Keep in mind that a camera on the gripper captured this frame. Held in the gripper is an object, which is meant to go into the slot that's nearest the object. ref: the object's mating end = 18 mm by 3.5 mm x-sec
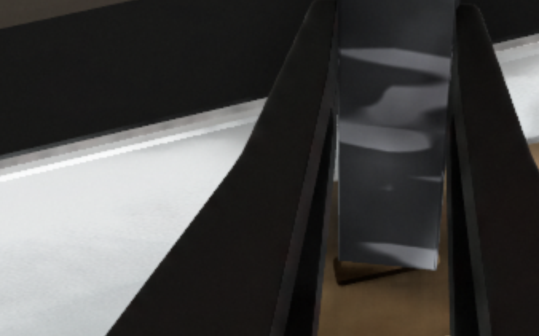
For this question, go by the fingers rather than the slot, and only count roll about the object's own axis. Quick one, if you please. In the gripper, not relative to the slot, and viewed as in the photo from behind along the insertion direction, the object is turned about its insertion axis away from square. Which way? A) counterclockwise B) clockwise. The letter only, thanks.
B

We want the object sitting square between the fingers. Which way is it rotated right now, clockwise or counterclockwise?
Right now it's rotated clockwise, by 6°.

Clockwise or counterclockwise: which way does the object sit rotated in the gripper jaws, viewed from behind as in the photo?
Clockwise

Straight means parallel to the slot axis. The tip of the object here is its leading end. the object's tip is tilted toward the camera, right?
yes

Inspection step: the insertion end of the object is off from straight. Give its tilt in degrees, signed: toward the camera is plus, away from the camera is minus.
23°

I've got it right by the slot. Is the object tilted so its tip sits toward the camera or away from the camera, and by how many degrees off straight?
Tip toward the camera, 23°

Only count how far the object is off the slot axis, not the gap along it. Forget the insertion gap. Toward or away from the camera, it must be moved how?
Away from the camera

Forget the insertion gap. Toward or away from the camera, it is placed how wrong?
Too much toward the camera

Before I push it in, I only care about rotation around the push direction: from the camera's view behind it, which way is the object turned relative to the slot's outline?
Clockwise

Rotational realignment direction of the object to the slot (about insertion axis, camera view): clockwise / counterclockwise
counterclockwise
